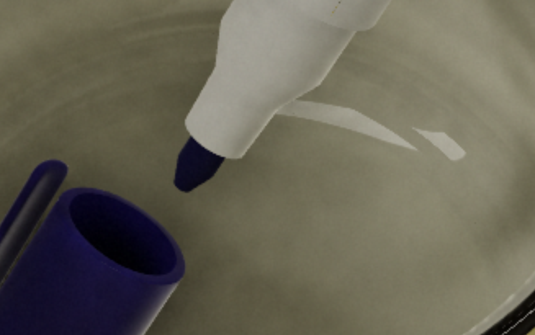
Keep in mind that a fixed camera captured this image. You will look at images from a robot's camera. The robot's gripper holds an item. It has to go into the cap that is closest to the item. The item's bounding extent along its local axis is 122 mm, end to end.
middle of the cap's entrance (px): (122, 234)
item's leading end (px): (179, 189)
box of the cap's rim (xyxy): [69, 193, 176, 275]
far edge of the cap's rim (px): (138, 211)
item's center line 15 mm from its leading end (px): (250, 82)
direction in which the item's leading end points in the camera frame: [-0.48, 0.74, 0.47]
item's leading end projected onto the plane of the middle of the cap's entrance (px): (144, 242)
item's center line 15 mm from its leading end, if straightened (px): (250, 83)
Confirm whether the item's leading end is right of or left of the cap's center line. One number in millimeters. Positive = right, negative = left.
2
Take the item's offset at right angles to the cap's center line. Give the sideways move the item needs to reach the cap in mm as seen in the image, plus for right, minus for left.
-2 mm
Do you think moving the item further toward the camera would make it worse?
No
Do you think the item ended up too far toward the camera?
No
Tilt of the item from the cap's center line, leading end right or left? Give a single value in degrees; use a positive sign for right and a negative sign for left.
0.2
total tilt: 0.4°
